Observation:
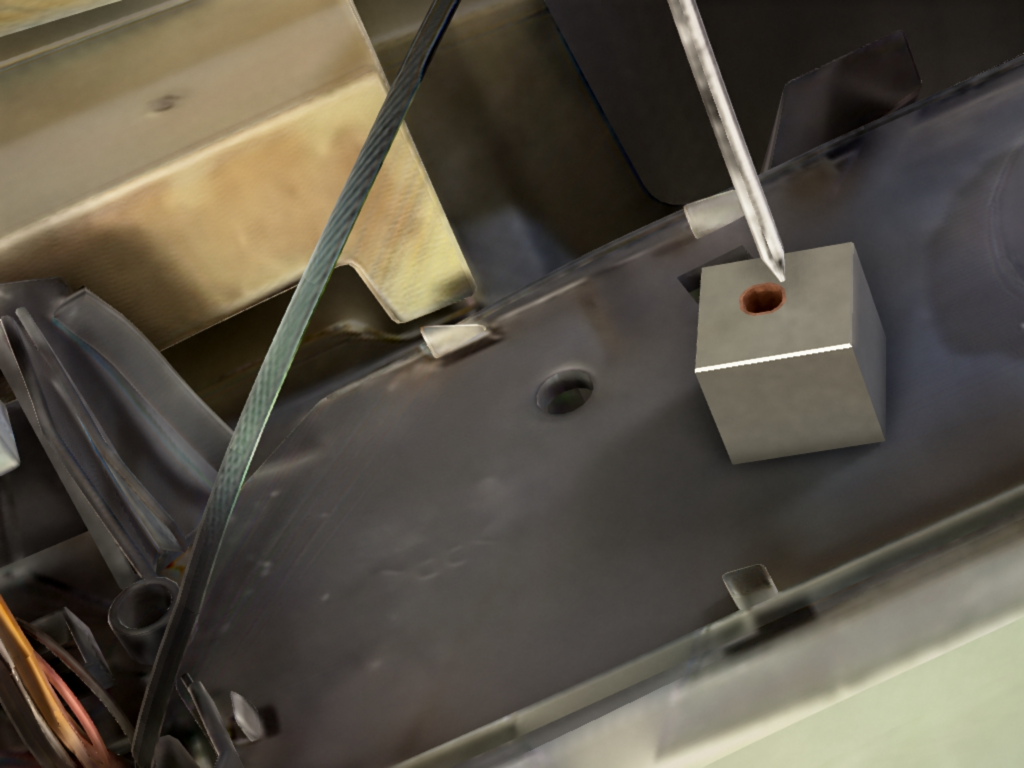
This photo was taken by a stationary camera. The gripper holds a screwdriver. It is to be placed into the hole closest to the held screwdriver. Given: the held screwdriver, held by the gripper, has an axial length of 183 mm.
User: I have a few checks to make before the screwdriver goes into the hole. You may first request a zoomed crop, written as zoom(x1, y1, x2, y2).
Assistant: zoom(690, 160, 910, 380)
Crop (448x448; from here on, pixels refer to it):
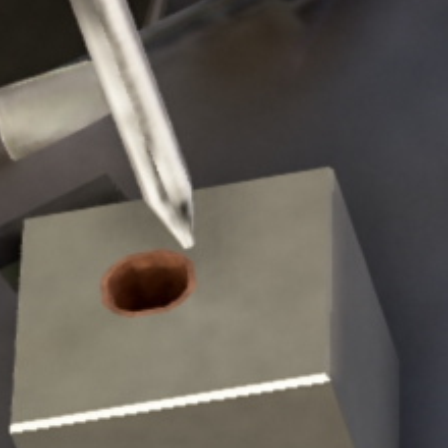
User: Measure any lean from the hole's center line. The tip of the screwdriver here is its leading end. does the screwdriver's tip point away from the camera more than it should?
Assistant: no
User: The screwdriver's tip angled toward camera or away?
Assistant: toward
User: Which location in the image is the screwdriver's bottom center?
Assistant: (188,245)
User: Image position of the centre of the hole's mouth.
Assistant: (147,283)
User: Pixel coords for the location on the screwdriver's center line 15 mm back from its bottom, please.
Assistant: (134,100)
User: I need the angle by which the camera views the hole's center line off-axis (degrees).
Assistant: 47.2
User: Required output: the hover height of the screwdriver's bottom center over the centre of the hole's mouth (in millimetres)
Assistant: 2.9
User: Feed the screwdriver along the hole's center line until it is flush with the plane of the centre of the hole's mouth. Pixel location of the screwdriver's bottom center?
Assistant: (197,268)
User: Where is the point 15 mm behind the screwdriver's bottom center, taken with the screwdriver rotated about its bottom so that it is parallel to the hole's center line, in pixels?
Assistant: (143,122)
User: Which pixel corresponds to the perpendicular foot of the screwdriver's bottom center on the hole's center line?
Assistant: (139,260)
